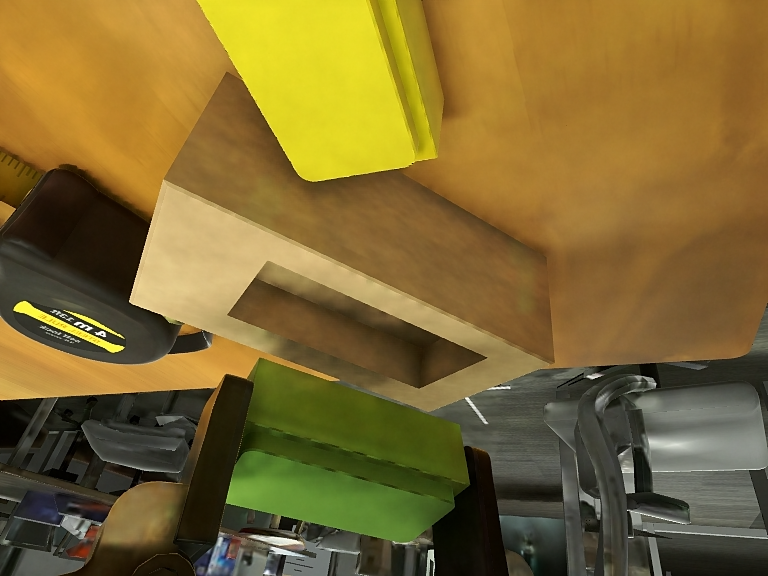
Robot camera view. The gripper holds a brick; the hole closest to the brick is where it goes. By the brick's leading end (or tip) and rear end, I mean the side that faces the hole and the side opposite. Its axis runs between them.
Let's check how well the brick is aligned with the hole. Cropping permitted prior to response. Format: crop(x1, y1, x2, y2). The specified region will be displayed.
crop(30, 136, 470, 576)
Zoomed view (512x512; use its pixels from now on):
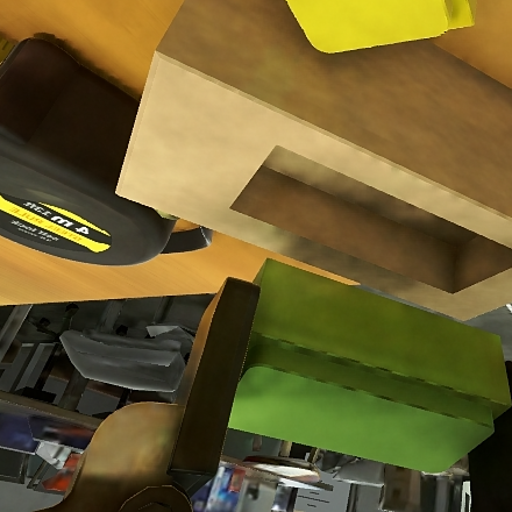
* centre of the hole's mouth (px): (380, 233)
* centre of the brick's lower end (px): (363, 334)
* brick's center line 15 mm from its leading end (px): (360, 388)
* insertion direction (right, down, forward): [0.13, -0.82, 0.56]
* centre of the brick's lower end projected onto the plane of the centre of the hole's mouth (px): (374, 276)
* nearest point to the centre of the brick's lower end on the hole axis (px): (368, 298)
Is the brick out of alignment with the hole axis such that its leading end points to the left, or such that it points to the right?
left
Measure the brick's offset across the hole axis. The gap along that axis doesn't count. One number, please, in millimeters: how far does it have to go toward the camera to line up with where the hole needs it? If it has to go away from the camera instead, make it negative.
+25 mm
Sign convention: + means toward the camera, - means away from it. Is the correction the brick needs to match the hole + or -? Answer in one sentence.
The correction is +.
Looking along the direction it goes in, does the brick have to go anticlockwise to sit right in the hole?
No
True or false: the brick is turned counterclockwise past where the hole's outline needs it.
True
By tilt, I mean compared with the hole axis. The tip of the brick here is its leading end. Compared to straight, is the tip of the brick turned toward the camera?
No
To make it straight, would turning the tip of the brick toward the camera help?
Yes
